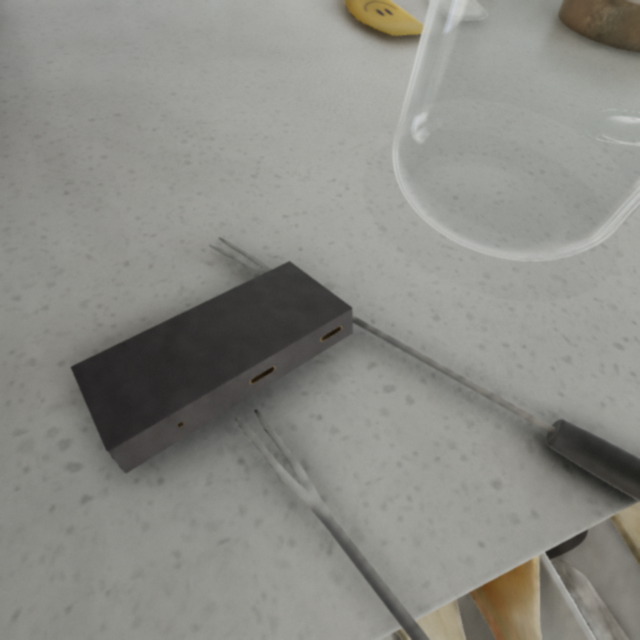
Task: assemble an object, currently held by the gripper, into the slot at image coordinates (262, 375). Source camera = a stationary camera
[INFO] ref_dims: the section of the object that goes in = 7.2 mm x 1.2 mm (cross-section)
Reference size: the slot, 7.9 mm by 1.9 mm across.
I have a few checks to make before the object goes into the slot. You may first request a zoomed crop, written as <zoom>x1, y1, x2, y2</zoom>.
<zoom>170, 360, 320, 510</zoom>
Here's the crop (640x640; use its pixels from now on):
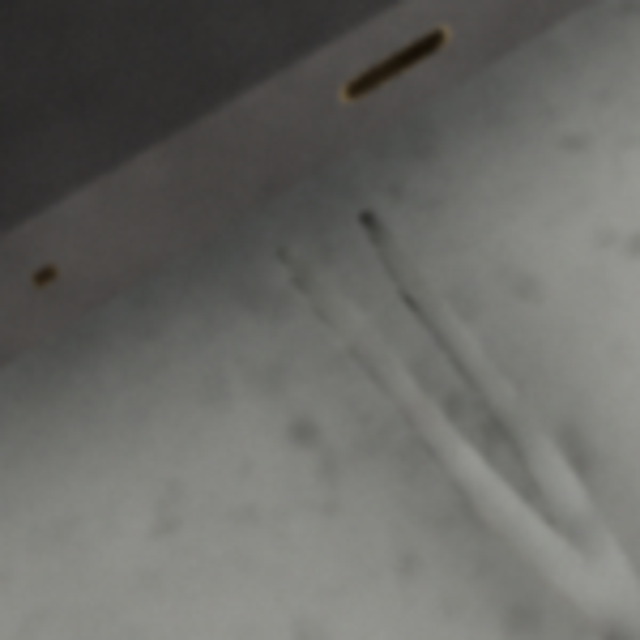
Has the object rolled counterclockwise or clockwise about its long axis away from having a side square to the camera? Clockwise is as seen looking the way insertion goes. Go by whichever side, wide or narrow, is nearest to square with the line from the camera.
Clockwise
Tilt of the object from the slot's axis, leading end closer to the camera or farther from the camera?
Closer
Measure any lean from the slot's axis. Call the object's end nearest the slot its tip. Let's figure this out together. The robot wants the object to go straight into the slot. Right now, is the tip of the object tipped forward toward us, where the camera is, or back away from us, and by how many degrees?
Forward toward us, 2 degrees.
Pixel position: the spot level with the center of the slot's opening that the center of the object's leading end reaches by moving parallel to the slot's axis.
(274, 168)
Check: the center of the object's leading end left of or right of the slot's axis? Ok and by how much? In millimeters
10.2 mm left
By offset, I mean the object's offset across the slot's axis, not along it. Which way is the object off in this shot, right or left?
It's off to the left.
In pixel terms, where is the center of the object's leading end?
(324, 232)
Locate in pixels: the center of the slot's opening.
(395, 64)
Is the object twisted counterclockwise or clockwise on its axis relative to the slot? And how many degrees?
17 degrees clockwise
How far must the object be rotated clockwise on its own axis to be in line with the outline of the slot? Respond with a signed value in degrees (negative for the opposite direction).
-17
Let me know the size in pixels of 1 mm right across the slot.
15.3
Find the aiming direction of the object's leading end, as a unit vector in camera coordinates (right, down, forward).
[-0.62, -0.53, 0.58]
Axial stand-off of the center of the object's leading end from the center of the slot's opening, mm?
6.5 mm
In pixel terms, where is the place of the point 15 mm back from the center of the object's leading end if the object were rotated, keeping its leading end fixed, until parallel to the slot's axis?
(455, 399)
